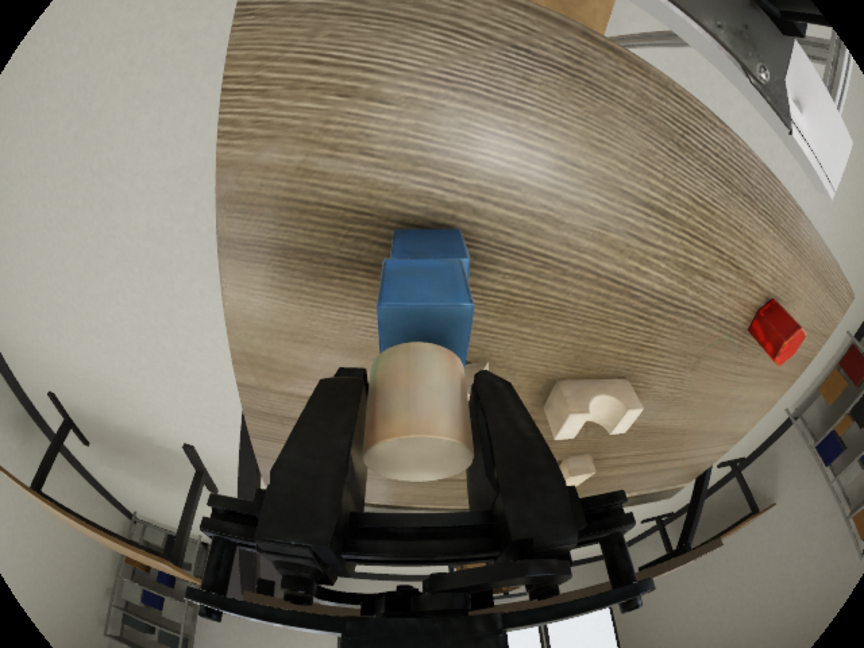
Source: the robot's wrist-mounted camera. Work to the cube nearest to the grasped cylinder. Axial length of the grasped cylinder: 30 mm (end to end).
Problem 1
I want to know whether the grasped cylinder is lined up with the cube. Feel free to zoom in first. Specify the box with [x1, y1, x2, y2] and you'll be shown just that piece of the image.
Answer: [260, 250, 500, 490]
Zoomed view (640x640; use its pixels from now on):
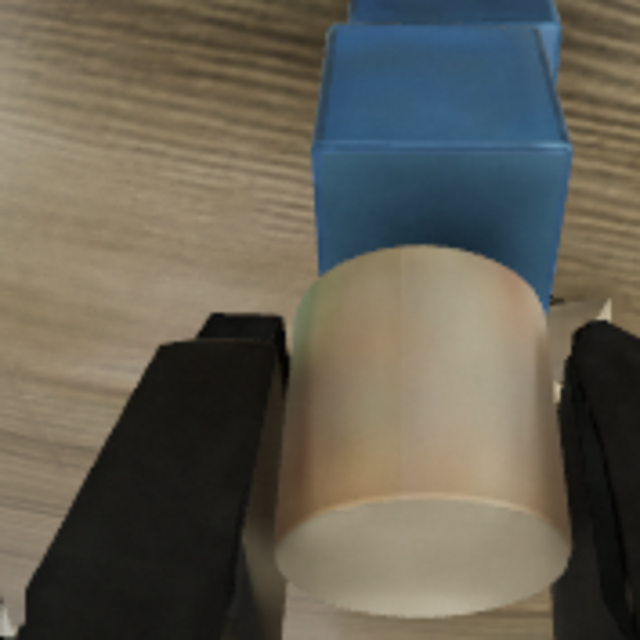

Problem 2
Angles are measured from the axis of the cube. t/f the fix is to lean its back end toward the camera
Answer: true

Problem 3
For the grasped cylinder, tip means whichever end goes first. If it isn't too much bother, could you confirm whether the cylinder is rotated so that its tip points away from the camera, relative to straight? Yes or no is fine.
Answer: No

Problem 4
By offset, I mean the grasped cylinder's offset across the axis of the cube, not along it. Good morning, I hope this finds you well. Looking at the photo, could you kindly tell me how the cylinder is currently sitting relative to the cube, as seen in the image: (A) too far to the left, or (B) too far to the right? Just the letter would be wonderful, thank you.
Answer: A

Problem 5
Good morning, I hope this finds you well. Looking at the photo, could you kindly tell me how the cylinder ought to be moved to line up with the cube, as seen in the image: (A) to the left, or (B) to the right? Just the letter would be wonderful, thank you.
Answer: B

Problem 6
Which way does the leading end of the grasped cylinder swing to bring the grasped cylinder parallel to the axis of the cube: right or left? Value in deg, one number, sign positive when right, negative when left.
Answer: -1

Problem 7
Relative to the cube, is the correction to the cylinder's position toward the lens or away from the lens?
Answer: Toward the lens

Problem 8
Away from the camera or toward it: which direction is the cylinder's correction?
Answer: Toward the camera.
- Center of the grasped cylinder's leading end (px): [419, 329]
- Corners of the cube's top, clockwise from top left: [308, 144], [578, 147], [548, 326], [320, 326]
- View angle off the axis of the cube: 41°
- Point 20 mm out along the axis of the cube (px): [446, 371]
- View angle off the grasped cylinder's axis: 51°
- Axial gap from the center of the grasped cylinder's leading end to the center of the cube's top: 9.0 mm
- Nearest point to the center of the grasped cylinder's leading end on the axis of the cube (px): [442, 297]
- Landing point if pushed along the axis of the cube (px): [418, 276]
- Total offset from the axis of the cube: 5.7 mm
